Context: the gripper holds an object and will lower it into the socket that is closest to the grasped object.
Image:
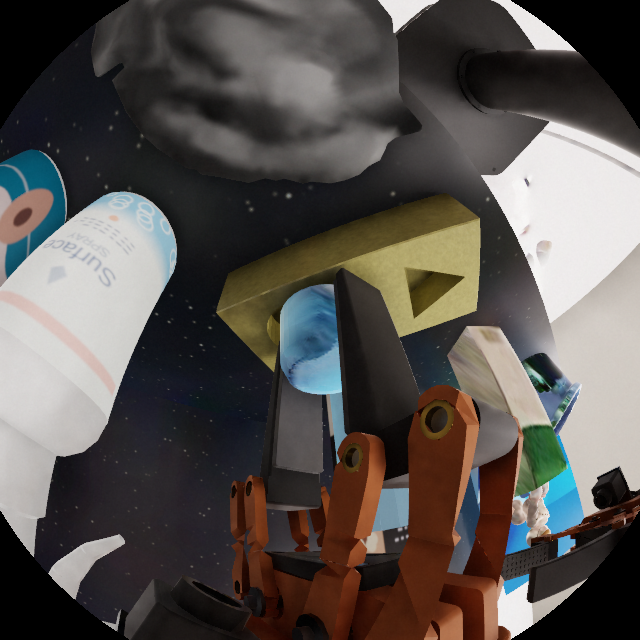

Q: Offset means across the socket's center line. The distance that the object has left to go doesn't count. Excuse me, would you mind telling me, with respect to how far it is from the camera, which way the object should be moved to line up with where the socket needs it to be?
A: Farther from the camera
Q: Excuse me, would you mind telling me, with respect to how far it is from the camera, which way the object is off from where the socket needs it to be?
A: Too near the camera
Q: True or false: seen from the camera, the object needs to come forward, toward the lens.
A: False
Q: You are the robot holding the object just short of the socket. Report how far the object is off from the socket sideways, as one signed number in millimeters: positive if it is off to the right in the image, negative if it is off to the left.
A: +7.5 mm
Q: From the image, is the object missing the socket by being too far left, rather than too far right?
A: No
